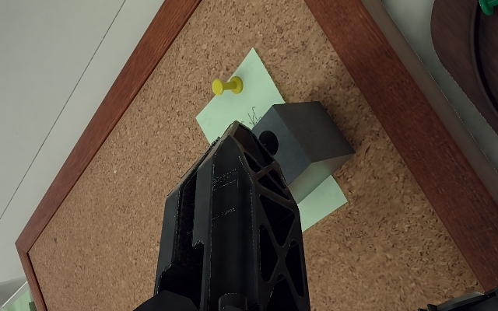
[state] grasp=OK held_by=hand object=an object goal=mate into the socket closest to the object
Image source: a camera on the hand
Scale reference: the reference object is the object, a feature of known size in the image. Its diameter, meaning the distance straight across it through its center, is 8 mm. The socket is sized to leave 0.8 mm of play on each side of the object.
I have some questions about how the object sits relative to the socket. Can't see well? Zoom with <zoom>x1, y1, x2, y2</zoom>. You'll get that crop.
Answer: <zoom>200, 110, 300, 210</zoom>
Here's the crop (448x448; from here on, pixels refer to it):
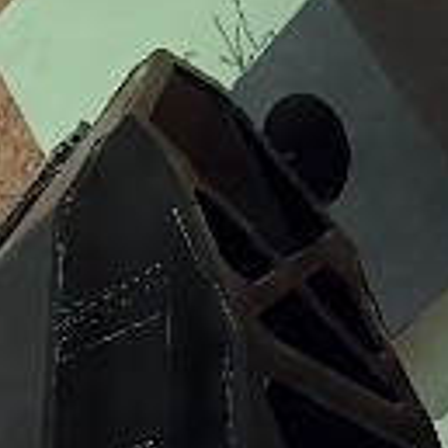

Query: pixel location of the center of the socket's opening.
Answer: x=304, y=152

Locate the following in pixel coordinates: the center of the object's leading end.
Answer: x=294, y=154

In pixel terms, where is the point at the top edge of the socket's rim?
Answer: x=294, y=92

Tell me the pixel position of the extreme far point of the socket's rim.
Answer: x=261, y=159

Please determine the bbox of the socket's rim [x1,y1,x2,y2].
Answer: [260, 92, 349, 212]

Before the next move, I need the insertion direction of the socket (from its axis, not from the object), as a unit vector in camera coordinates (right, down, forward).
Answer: [0.70, -0.13, 0.70]

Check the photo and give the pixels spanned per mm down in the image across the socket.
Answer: 12.7

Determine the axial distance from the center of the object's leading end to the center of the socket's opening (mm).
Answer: 1.0 mm

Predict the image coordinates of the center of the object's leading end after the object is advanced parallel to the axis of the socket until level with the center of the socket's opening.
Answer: x=302, y=153

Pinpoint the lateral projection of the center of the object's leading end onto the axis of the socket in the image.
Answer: x=296, y=154

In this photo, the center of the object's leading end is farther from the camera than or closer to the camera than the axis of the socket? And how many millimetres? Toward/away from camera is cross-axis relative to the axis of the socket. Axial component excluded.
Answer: farther, 0.2 mm

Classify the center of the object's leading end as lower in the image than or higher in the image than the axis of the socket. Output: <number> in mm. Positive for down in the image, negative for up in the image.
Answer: 0.0

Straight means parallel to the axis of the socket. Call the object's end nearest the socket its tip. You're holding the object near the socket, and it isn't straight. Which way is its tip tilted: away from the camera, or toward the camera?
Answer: away

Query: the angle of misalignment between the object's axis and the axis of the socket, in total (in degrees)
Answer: 9.7°
